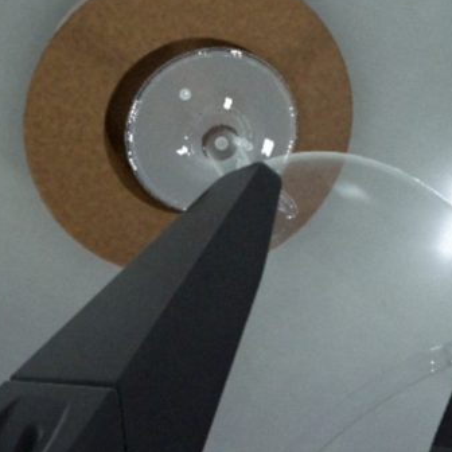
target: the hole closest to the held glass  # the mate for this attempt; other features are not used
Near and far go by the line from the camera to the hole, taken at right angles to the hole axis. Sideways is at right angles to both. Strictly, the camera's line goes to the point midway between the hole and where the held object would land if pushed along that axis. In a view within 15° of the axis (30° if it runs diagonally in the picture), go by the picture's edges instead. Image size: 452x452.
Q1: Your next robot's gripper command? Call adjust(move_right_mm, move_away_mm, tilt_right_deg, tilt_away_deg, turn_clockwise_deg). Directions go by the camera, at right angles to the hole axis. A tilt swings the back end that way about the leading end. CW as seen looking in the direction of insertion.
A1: adjust(-3.7, -2.8, 0, 0, 0)

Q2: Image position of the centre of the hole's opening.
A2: (199, 129)

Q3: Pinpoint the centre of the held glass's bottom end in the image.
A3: (214, 131)

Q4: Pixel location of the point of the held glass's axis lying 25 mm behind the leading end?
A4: (229, 159)

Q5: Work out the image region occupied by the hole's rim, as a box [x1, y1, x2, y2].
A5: [103, 37, 289, 214]

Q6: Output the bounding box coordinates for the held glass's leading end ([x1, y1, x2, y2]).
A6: [125, 46, 296, 211]

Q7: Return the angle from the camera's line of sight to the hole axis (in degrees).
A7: 20 deg

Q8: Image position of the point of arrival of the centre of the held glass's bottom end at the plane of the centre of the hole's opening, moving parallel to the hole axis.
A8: (213, 130)
